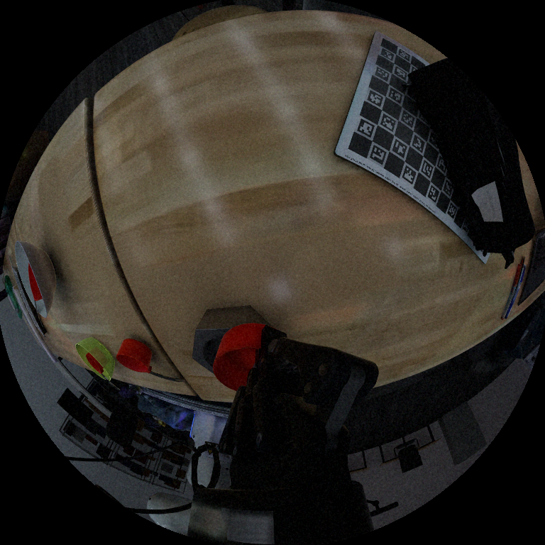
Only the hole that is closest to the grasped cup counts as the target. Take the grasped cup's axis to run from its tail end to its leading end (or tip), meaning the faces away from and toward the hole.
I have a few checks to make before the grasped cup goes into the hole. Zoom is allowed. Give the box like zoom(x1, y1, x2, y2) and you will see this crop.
zoom(150, 210, 360, 420)
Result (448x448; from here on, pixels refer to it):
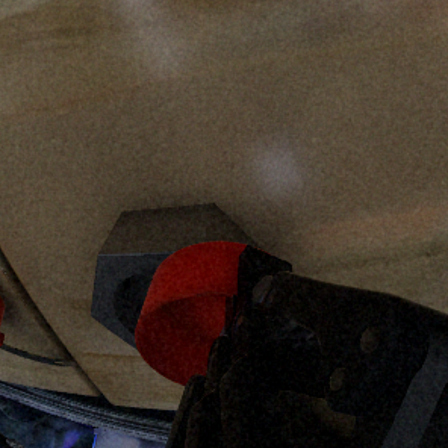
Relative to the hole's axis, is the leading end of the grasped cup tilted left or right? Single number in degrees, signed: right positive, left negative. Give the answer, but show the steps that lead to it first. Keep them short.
Leading end at (224, 294)
20 mm back along its center line: (222, 325)
If it were straight, that would be at (218, 325)
The difference has a component of 3.2 px right
At about 2.24 px/mm, that's 3.2 / 2.24 = 1.4 mm
Its tail end leans asin(1.4 / 20) = 4° that way, so its leading end points left
Answer: -4
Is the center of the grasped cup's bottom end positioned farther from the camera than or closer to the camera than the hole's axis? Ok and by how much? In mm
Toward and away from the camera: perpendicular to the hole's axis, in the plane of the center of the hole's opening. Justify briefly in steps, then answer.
Leading end at (224, 294), hole at (175, 318)
Gap along the axis ≈ 4.2 mm
Pushed straight in, it lands at (225, 288)
Its miss has a component of 41.1 px closer to the camera
Scale that way ≈ 1.21 px/mm
Offset = 41.1 / 1.21 = 34.0 mm
Answer: Closer, 34.0 mm
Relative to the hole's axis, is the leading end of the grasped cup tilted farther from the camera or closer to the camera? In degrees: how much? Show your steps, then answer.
Leading end at (224, 294)
20 mm back along its center line: (222, 325)
If it were straight, that would be at (218, 325)
The difference has a component of 1.1 px closer to the camera
At about 1.33 px/mm, that's 1.1 / 1.33 = 0.8 mm
Its tail end leans asin(0.8 / 20) = 2° that way, so its leading end points farther from the camera
Answer: Farther, 2°
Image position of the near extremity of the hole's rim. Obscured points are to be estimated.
(183, 274)
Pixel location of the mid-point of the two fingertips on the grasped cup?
(259, 267)
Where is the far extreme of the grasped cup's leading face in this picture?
(212, 336)
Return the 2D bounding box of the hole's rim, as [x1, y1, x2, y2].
[112, 271, 242, 356]
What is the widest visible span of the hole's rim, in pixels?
133 px
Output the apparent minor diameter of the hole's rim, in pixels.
78 px
